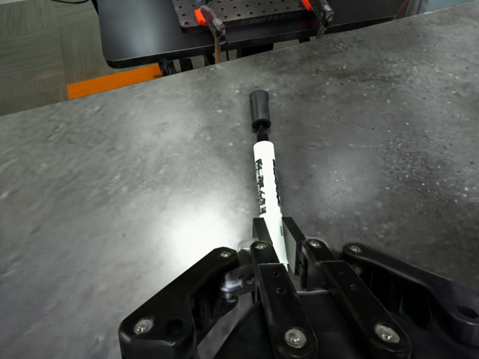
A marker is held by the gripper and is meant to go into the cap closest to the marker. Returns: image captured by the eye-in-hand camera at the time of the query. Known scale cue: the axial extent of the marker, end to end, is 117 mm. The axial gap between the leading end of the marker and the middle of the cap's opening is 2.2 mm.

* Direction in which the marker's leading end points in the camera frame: [-0.04, -0.90, 0.43]
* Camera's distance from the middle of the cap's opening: 21.3 cm
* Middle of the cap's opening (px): [261, 124]
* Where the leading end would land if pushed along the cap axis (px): [261, 123]
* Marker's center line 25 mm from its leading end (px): [263, 150]
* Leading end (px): [261, 125]
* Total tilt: 0.4 degrees
